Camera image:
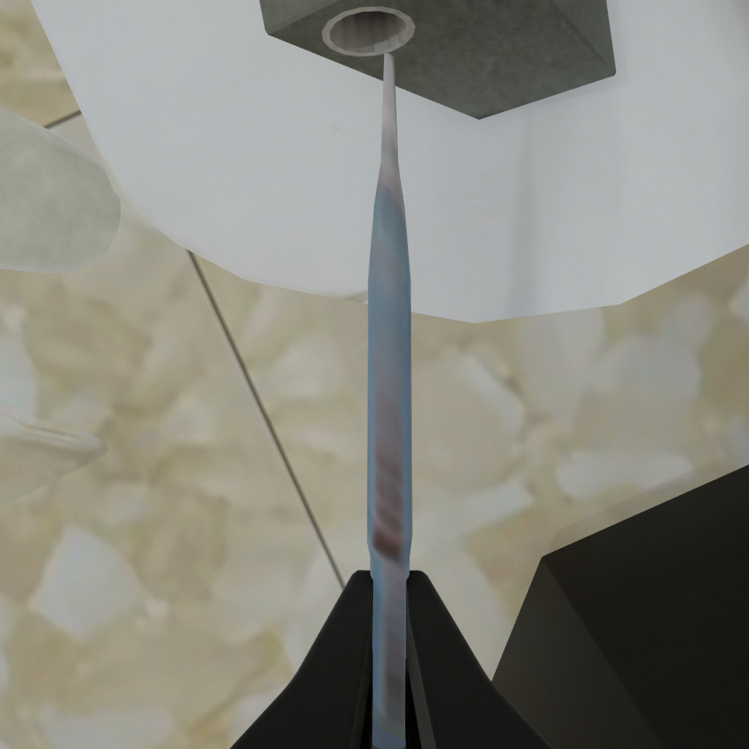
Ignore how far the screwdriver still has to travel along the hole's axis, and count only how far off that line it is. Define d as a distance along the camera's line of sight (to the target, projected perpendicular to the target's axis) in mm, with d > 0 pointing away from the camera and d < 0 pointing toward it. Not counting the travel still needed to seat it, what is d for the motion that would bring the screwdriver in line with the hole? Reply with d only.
1.4

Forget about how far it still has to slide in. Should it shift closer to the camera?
No

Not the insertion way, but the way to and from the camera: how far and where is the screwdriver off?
1.4 mm too close to the camera

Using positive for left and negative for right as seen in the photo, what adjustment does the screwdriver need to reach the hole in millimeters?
+2.3 mm

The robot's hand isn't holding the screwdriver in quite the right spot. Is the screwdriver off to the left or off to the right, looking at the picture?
It's off to the right.

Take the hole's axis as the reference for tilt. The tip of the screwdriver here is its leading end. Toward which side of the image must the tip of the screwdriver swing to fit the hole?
Left

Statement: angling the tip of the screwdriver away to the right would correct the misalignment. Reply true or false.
false
